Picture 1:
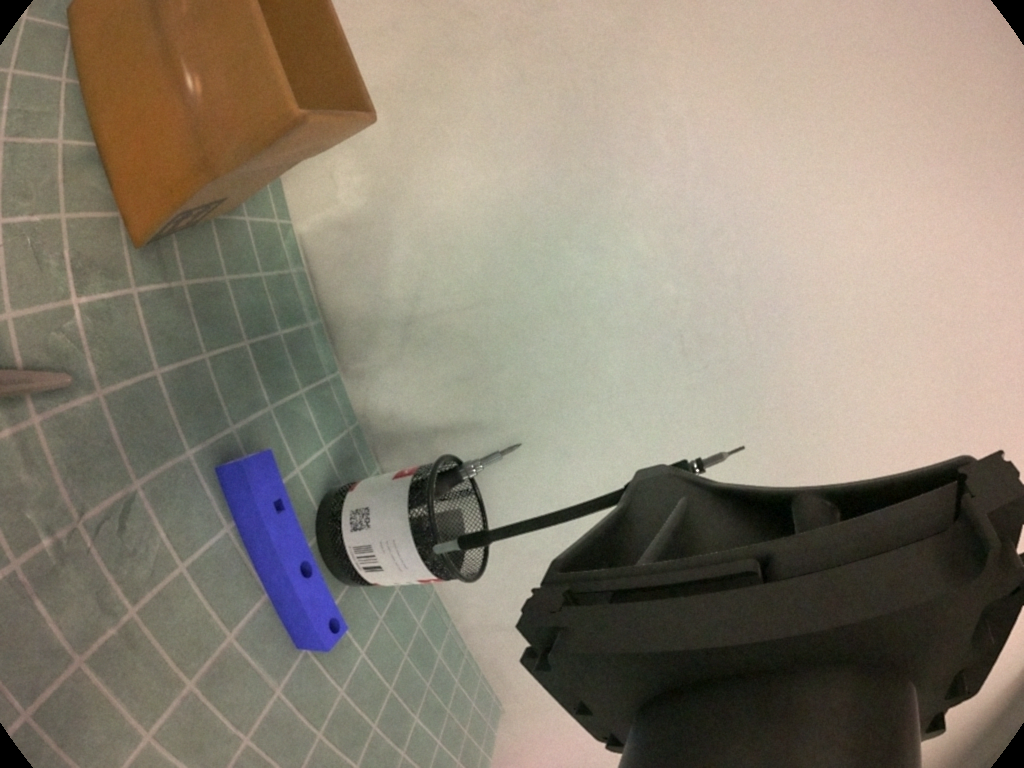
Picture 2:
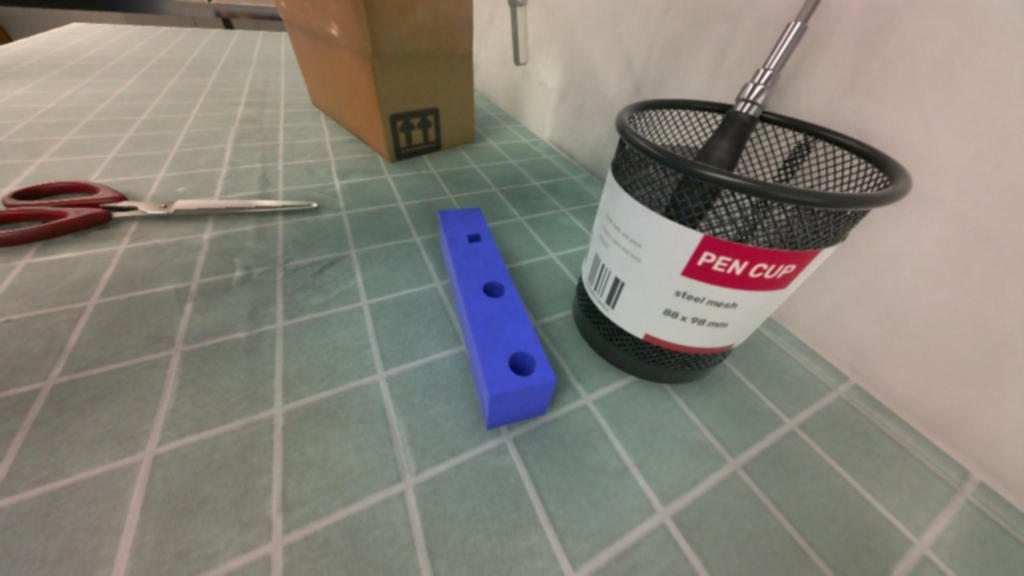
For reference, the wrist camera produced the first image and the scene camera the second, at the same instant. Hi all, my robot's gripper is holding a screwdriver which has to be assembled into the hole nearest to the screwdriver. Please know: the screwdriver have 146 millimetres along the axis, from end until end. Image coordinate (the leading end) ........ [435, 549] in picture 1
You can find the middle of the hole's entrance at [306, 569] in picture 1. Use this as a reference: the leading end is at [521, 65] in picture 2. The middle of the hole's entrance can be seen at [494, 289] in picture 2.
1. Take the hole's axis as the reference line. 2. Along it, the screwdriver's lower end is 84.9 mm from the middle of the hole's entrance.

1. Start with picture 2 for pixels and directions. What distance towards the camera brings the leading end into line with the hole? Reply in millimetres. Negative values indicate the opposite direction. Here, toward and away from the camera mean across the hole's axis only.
+3.7
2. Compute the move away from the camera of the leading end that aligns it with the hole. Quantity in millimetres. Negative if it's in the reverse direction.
-3.7
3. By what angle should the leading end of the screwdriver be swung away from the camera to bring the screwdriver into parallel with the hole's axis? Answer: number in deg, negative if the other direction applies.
+6
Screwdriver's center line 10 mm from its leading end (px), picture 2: [519, 19]
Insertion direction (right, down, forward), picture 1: [-0.94, 0.27, 0.21]
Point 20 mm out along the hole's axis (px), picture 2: [496, 254]
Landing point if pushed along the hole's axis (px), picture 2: [501, 284]
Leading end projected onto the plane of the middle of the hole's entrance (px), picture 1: [308, 562]
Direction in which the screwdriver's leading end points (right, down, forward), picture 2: [0.07, 0.79, 0.61]
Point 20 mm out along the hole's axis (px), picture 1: [331, 568]
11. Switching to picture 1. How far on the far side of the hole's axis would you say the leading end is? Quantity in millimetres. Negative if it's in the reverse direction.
+2.6
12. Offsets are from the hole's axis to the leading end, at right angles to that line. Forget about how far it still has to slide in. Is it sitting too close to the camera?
No
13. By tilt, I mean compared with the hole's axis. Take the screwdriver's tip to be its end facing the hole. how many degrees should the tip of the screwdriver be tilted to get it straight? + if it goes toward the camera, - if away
+10°
